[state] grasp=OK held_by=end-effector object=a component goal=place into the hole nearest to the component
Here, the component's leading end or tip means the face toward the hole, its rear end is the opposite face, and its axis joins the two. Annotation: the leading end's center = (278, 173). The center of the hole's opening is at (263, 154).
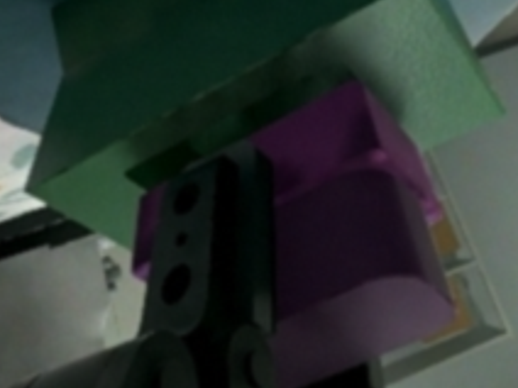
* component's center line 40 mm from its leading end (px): (299, 348)
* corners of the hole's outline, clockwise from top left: (119, 173), (340, 57), (407, 136), (205, 229)
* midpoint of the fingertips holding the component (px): (274, 224)
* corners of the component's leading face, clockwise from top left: (135, 198), (356, 76), (420, 149), (217, 249)
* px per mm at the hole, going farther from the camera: 2.4
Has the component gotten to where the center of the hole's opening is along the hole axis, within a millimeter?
no
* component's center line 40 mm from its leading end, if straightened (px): (293, 351)
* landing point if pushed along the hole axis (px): (276, 151)
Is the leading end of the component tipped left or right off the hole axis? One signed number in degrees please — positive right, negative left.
-1.8
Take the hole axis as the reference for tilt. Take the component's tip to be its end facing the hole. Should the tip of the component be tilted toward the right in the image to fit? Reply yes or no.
yes
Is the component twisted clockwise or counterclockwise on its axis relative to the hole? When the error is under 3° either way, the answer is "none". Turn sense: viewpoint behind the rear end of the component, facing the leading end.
none
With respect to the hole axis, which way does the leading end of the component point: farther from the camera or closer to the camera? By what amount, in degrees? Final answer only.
farther, 1.1°
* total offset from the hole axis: 3.5 mm
